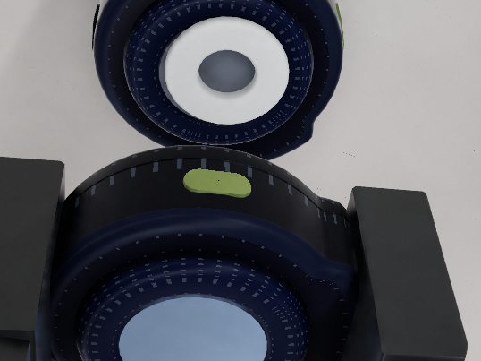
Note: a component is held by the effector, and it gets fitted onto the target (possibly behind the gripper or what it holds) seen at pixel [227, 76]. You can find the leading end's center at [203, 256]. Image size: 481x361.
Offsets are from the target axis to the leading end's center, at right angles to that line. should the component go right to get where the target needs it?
yes
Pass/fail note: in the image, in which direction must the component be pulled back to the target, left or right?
Right
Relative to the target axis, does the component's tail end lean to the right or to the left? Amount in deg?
Right, 1°
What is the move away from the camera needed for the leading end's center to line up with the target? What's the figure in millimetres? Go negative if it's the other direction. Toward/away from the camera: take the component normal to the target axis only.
-6.1
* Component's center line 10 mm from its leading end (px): [203, 330]
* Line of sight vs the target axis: 35°
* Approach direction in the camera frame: [-0.02, -0.70, 0.71]
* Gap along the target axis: 22.8 mm
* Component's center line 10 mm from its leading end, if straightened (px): [201, 331]
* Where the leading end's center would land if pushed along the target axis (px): [206, 119]
